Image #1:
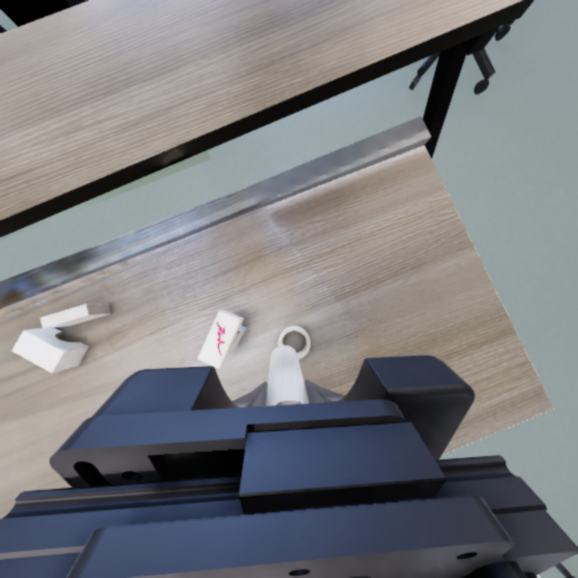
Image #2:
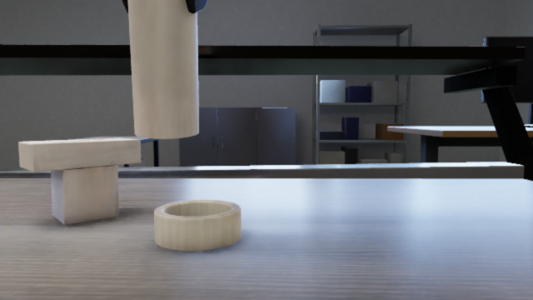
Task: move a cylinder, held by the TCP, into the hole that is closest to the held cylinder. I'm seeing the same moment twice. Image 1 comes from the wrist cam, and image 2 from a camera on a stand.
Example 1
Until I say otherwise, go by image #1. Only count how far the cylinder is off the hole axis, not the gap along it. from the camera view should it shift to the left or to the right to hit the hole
to the right
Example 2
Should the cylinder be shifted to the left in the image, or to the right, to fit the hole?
It should be shifted to the right.
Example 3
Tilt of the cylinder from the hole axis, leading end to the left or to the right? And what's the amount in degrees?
left, 4°
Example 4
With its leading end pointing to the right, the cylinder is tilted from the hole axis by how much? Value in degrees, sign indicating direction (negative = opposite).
-4
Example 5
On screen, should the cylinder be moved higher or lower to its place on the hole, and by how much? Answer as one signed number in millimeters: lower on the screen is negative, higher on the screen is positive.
+8.1 mm
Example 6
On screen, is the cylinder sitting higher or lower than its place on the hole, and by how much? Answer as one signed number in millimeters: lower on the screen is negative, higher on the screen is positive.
-8.1 mm
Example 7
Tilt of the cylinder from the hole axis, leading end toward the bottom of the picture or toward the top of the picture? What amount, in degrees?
up, 7°
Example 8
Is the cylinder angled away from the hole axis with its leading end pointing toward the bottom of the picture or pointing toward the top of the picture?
up
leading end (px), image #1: [284, 358]
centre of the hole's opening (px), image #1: [294, 343]
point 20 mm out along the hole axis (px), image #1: [294, 347]
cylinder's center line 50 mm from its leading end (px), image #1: [285, 384]
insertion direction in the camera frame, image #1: [0.02, 0.07, 1.00]
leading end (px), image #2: [167, 132]
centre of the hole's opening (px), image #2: [198, 207]
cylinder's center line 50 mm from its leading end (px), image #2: [163, 24]
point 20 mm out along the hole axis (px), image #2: [197, 167]
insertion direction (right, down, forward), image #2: [0.00, 1.00, 0.08]
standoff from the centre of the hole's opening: 0.0372 m
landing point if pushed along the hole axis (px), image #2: [169, 209]
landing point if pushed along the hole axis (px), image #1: [285, 349]
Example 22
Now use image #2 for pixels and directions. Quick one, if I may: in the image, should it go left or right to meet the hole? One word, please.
right
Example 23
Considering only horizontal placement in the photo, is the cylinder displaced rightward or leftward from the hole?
It's displaced leftward.
